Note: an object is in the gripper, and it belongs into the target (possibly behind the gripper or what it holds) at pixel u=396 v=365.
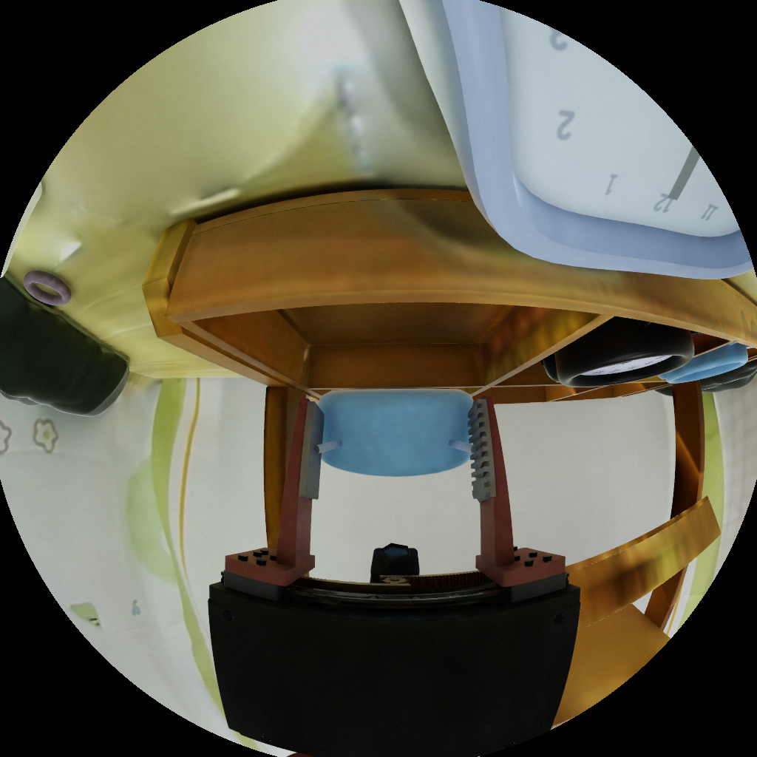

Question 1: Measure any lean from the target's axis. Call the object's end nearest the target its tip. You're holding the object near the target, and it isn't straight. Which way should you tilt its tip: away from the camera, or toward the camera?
away
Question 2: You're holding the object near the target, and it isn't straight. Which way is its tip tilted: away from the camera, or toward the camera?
toward
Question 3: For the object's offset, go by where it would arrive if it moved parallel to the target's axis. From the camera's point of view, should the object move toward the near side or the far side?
Toward the near side.
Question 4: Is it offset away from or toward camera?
Away
